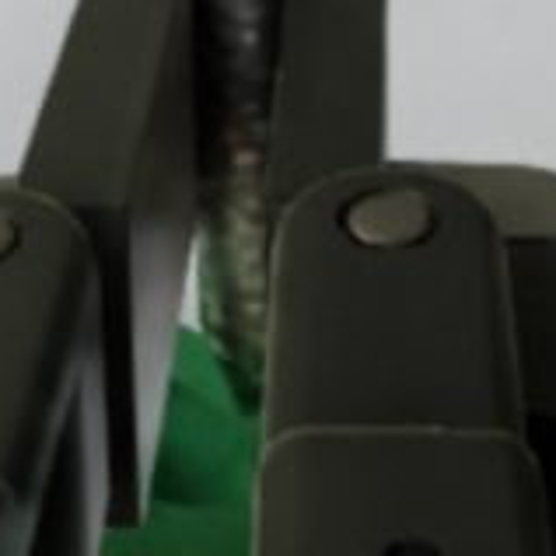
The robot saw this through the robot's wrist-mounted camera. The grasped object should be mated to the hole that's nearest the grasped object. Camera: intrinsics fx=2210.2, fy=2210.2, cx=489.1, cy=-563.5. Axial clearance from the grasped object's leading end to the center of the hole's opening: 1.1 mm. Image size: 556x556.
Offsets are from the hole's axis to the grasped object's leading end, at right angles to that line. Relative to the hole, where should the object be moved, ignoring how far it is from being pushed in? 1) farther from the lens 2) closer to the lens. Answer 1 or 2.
2
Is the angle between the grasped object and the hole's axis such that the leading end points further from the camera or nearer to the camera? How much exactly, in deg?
Further, 10°
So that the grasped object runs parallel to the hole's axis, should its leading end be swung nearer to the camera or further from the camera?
Nearer
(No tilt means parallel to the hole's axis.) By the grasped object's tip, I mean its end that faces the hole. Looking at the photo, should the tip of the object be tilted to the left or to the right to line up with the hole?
To the left.
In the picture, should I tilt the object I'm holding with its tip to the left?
Yes
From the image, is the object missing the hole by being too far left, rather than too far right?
No
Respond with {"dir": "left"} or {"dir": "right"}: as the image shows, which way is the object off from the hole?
{"dir": "right"}
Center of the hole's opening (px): (160, 434)
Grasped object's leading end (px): (248, 413)
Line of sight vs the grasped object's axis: 53°
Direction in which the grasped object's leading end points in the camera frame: [-0.02, 0.97, 0.22]
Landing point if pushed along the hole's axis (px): (242, 425)
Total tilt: 26°
